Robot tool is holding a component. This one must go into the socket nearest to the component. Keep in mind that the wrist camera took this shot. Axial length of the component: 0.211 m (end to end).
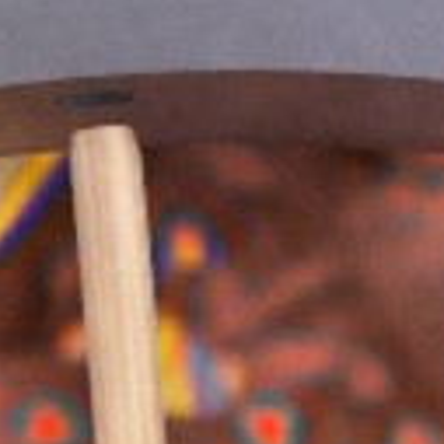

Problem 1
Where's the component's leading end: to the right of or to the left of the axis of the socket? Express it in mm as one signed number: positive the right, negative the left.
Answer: 0.6
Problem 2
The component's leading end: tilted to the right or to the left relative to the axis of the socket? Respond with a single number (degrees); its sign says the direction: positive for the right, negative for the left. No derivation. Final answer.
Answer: -2
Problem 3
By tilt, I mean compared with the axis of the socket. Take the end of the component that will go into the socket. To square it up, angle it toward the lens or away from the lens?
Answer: Toward the lens
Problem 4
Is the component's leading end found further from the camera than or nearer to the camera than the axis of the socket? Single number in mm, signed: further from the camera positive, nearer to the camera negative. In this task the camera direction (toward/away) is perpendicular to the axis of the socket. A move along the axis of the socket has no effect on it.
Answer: -1.5
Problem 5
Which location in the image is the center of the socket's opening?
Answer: (93, 99)
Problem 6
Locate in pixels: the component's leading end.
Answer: (103, 133)
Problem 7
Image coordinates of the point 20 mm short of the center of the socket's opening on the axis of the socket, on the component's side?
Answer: (108, 343)
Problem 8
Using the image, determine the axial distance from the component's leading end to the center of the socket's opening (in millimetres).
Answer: 3.1 mm
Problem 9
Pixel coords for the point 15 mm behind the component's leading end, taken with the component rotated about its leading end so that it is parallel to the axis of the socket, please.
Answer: (115, 320)
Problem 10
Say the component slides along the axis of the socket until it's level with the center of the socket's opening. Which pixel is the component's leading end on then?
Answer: (101, 95)
